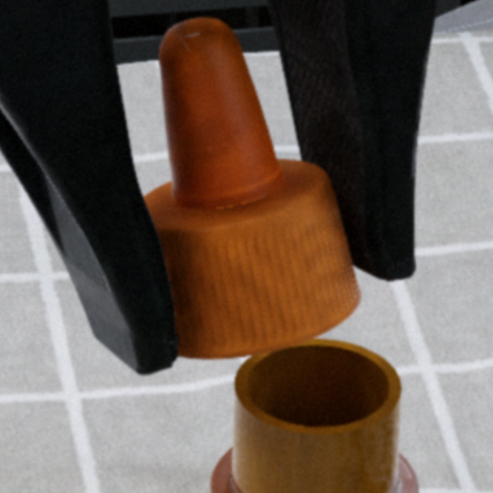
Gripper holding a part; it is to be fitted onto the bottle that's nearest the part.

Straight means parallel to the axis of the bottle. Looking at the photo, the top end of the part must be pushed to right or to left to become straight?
right
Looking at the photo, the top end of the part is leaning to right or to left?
left
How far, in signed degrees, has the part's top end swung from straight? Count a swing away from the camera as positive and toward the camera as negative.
+13.4°
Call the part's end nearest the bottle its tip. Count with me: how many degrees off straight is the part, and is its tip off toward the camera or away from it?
13.4 degrees, toward the camera.
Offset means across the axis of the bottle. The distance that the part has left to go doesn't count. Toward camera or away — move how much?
4 mm away from the camera.
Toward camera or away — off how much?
4 mm toward the camera.
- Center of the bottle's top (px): (318, 385)
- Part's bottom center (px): (256, 317)
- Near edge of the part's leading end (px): (248, 357)
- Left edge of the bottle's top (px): (233, 382)
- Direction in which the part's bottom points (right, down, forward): [0.17, 0.92, 0.34]
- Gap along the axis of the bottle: 15 mm
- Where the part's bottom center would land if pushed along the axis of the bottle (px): (254, 399)
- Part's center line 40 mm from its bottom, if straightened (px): (261, 82)
